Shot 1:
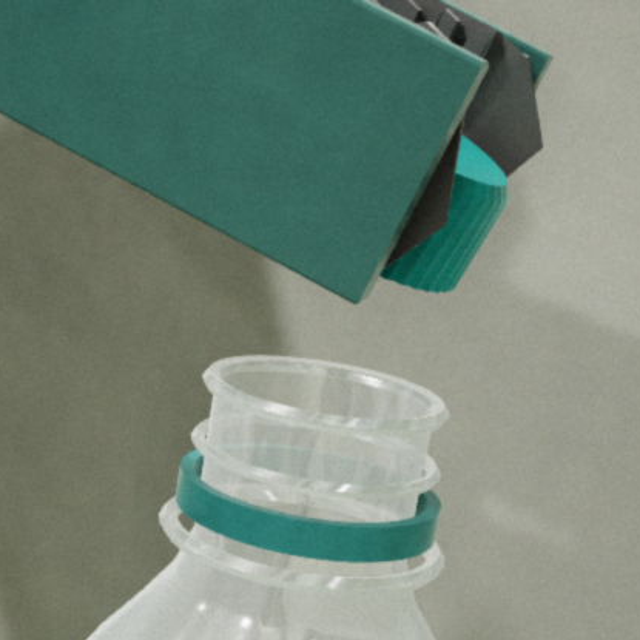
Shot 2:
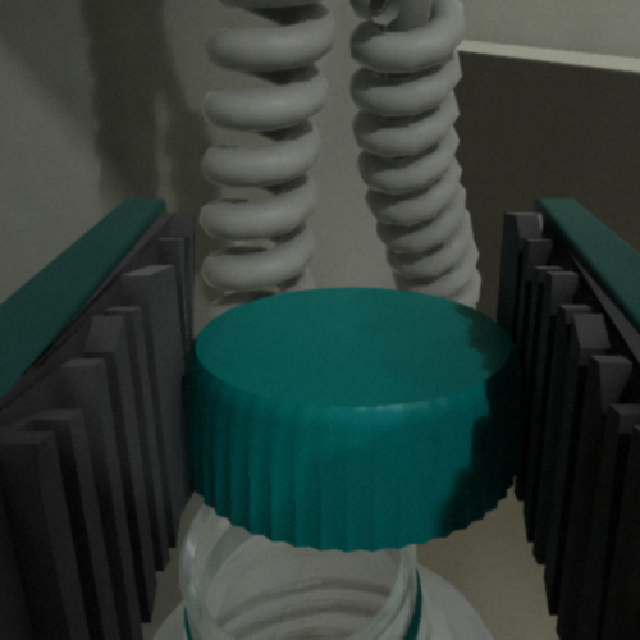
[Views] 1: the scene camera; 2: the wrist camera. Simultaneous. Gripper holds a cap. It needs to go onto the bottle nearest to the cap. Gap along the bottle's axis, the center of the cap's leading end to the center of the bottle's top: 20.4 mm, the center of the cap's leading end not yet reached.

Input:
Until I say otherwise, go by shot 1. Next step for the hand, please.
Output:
Swing the cap's tail end 22° left and 7° away from the camera, pivoting on its bottom. Shift the cap 3 mm right and 6 mm away from the camera. Then guide it straight on.
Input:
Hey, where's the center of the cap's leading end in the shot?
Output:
(325, 207)
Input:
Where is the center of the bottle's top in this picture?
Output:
(326, 385)
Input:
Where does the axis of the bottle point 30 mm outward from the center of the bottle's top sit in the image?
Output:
(372, 117)
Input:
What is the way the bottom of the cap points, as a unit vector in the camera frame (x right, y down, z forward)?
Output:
[-0.48, 0.79, 0.38]
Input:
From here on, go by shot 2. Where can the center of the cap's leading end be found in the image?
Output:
(353, 448)
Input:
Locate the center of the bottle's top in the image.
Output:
(297, 545)
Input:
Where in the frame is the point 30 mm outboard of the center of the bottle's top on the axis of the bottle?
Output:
(276, 369)
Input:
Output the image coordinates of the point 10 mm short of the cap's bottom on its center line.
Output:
(353, 355)
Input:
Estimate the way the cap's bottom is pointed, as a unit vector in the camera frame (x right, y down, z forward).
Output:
[-0.01, 0.96, 0.29]
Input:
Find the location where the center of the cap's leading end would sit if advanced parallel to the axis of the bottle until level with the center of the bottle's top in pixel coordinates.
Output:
(356, 558)
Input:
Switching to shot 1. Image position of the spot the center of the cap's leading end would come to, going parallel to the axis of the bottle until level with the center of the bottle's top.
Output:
(294, 393)
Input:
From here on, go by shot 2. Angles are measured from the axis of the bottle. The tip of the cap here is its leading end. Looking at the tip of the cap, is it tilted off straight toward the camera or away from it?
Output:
Toward
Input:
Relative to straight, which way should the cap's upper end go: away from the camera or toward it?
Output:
Its upper end should go toward the camera.
